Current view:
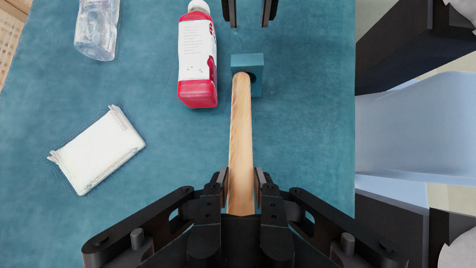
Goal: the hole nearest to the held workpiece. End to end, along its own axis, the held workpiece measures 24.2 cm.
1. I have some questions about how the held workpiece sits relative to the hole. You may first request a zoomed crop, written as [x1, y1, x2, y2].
[190, 50, 290, 150]
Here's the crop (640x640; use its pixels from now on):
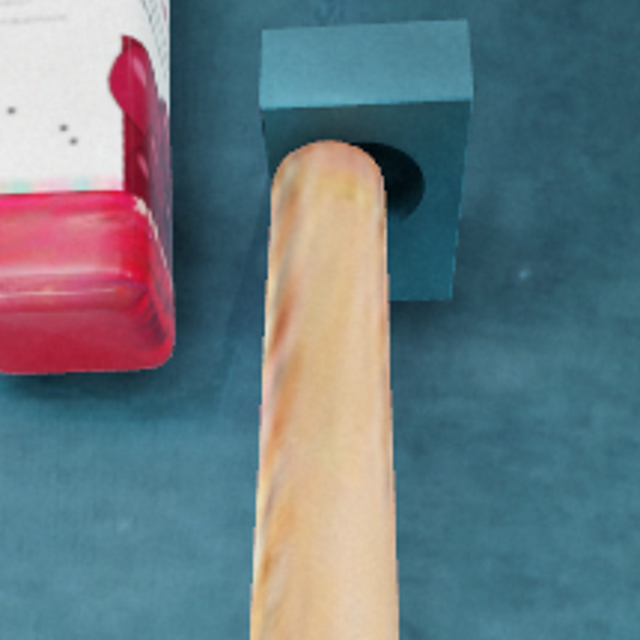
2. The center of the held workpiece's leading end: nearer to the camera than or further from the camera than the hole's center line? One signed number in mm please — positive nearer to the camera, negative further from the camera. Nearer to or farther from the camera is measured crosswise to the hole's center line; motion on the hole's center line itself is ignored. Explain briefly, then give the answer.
Leading end at (328, 185), hole at (362, 189)
Gap along the axis ≈ 2.2 mm
Pushed straight in, it lands at (328, 177)
Its miss has a component of 12.7 px nearer to the camera
Scale that way ≈ 3.08 px/mm
Offset = 12.7 / 3.08 = 4.1 mm
So: +4.1
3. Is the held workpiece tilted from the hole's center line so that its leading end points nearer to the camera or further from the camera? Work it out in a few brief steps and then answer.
If it were straight, the held workpiece would be seen about 47° from end-on
It's seen about 40° from end-on
Its back end leans 47 - 40 = 7° nearer to the camera, so its leading end points further from the camera
So: further
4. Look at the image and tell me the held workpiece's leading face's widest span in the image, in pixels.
111
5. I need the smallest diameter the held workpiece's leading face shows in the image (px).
89
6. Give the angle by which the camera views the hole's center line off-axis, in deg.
47
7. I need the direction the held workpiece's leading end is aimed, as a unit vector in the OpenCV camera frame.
[0.01, -0.87, 0.50]
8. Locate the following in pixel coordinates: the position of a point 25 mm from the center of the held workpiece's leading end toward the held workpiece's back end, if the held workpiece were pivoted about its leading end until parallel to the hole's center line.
(328, 271)
